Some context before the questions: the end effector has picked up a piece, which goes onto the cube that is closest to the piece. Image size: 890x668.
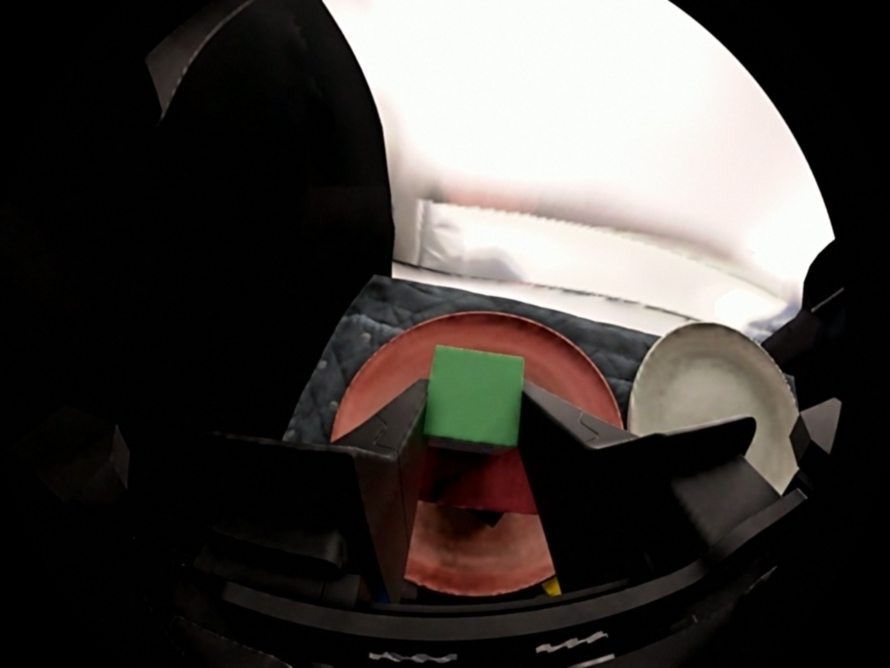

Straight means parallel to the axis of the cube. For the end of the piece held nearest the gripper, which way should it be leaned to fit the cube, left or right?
left
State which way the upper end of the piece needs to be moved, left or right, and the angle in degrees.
Left, 7 degrees
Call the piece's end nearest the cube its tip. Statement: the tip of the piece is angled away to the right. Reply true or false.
false
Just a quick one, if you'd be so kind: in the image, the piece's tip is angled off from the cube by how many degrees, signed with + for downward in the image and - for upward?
-4°
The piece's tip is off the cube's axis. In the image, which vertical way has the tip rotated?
Up
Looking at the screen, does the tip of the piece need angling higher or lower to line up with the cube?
Lower
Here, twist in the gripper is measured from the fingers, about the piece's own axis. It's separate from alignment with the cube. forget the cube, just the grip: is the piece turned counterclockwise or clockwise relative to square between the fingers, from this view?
clockwise
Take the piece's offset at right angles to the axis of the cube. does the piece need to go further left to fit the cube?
no
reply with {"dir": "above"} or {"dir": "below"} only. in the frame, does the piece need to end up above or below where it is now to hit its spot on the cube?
{"dir": "below"}
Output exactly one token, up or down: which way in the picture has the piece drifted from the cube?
up
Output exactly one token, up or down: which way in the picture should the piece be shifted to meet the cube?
down
